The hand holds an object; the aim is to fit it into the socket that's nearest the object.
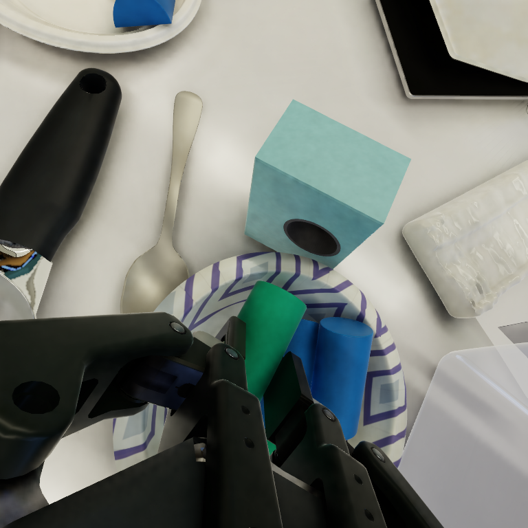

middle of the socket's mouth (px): [311, 238]
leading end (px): [281, 294]
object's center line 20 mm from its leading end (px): [262, 330]
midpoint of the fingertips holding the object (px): [253, 353]
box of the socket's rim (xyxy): [286, 221, 337, 254]
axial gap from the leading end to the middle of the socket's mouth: 35.2 mm
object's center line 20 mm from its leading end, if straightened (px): [263, 330]
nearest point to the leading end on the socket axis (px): [282, 294]
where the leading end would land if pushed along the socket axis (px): [310, 238]
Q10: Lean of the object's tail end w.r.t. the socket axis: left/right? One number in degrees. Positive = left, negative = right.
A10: 1
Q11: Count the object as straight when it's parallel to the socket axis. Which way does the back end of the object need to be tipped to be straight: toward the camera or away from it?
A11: The back end needs to be tipped toward the camera.
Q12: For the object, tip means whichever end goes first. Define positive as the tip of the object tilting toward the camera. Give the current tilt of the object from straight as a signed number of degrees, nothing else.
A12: 5
